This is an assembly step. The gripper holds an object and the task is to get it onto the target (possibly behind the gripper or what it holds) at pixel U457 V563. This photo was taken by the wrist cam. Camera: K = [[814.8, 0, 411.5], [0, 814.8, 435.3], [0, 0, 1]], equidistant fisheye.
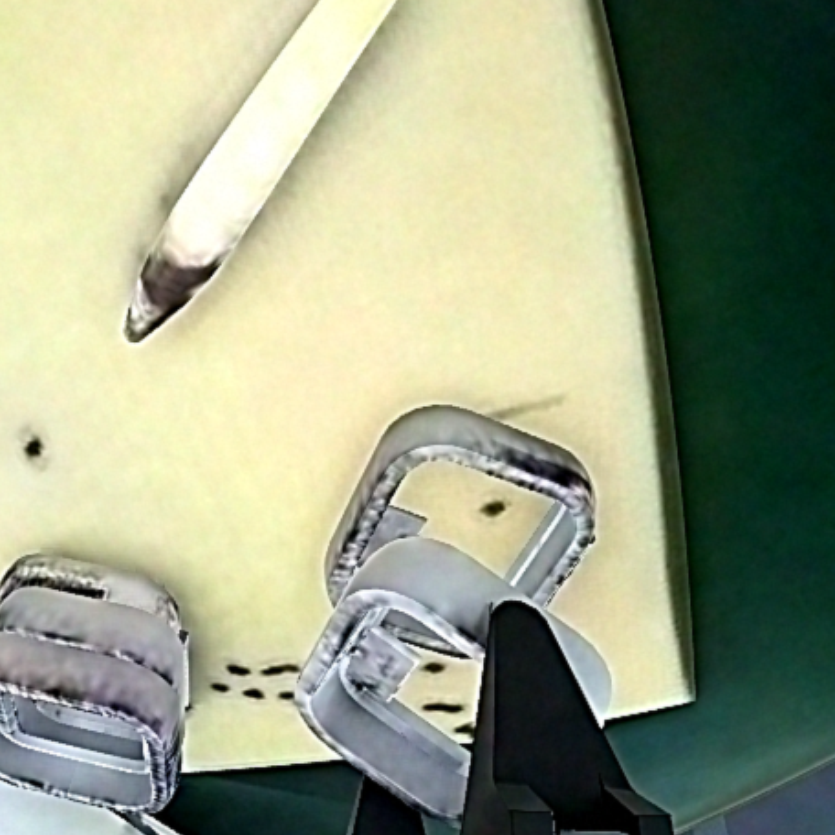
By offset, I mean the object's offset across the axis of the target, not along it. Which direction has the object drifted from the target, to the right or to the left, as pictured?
It has drifted to the left.
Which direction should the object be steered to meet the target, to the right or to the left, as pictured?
It should be steered to the right.
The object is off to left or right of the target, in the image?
Left
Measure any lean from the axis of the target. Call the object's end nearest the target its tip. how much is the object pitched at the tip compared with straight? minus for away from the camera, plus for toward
-3°
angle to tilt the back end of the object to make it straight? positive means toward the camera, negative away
-3°
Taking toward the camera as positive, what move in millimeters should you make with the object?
1.9 mm
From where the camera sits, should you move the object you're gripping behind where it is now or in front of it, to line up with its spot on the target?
In front
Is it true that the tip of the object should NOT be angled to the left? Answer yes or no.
no
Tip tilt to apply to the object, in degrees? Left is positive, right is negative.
+27°
